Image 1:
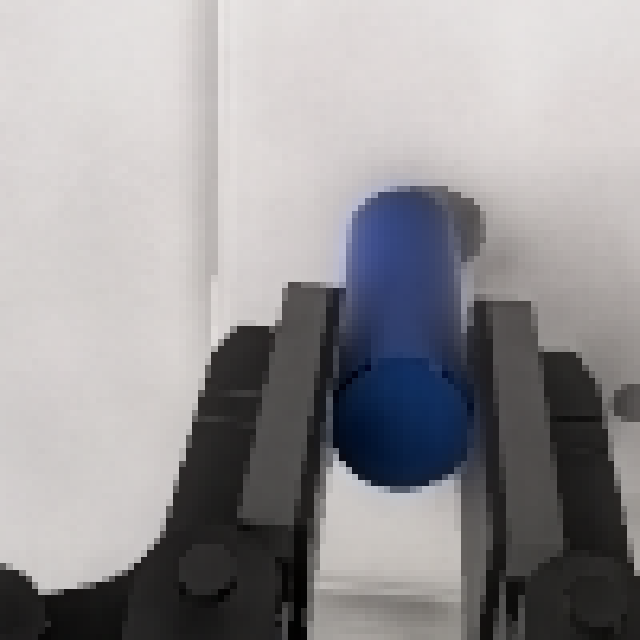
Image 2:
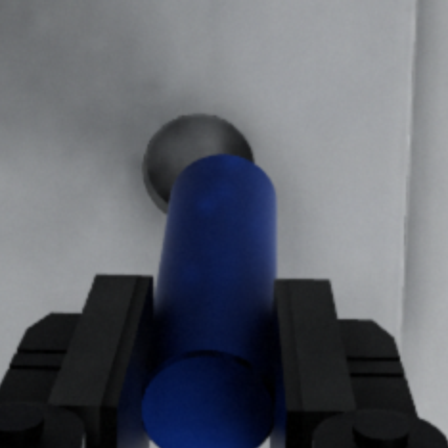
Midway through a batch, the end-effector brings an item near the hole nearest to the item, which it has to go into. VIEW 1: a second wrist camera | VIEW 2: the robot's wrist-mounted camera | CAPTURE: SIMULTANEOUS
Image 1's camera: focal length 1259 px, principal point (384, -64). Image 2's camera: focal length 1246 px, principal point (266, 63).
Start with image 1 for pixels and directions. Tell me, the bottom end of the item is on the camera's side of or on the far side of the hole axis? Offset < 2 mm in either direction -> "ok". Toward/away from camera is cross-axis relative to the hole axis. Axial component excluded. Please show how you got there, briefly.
Leading end at (401, 239), hole at (428, 230)
Gap along the axis ≈ 6.4 mm
Pushed straight in, it lands at (403, 210)
Its miss has a component of 18.9 px towards the camera
Scale that way ≈ 5.12 px/mm
Offset = 18.9 / 5.12 = 3.7 mm
Final answer: Camera's side
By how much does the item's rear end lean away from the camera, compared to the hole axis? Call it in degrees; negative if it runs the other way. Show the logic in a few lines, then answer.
If it were straight, the item would be seen about 42° from end-on
It's seen about 24° from end-on
Its rear end leans 42 - 24 = 18° towards the camera, so its leading end points away from the camera
Final answer: -18
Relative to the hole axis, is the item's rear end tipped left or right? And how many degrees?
Right, 2°
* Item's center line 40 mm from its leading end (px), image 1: (401, 382)
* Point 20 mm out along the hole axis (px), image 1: (424, 328)
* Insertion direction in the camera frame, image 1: [0.06, -0.47, 0.88]
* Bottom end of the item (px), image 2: (223, 200)
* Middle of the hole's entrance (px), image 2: (198, 169)
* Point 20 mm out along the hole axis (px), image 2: (193, 193)
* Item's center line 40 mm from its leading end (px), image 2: (211, 363)
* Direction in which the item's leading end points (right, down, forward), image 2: [0.01, -0.39, 0.92]
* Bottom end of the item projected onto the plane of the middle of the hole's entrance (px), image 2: (223, 192)
